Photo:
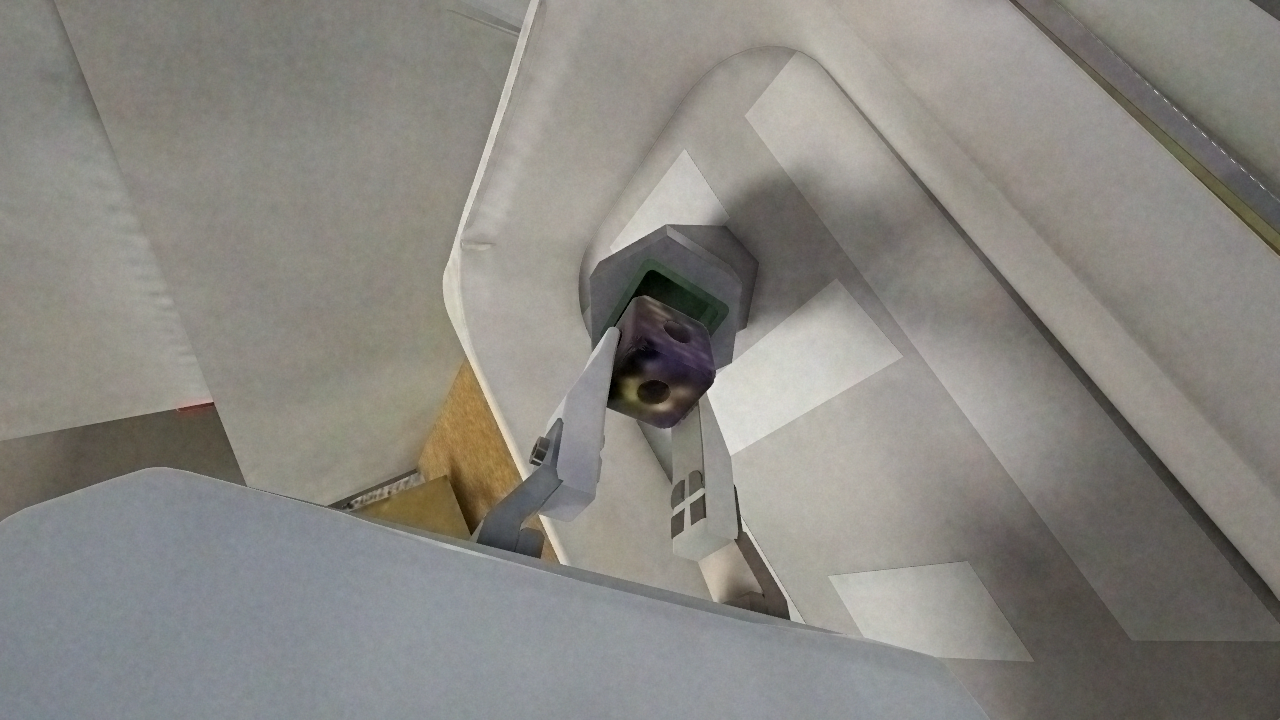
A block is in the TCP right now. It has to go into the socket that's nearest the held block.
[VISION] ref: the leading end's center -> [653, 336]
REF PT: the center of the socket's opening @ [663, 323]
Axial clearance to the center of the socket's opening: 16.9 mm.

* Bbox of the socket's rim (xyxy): [607, 266, 721, 373]
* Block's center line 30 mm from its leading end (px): [653, 384]
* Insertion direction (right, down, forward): [0.04, -0.44, 0.90]
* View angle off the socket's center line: 21.0°
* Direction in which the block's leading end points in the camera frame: [0.02, -0.63, 0.78]
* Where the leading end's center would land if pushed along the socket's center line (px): [653, 322]

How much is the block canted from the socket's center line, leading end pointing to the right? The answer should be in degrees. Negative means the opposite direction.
-0.9

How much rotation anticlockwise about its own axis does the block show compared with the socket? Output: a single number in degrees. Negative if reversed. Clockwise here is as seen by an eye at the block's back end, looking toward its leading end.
1.5

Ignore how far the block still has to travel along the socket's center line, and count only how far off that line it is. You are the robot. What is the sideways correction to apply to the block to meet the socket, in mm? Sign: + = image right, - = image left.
+4.3 mm

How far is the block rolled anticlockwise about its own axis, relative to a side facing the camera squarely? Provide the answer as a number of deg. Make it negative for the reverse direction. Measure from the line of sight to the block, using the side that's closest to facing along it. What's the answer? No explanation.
-30.6

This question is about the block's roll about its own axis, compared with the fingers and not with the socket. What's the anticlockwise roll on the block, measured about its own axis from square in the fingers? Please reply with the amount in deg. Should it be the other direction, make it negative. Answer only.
0.8

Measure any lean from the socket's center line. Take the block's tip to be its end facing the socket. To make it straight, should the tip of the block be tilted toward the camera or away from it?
The tip should be tilted 12.6° away from the camera.

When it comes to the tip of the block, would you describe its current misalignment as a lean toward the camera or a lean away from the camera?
Toward
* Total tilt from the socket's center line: 12.7°
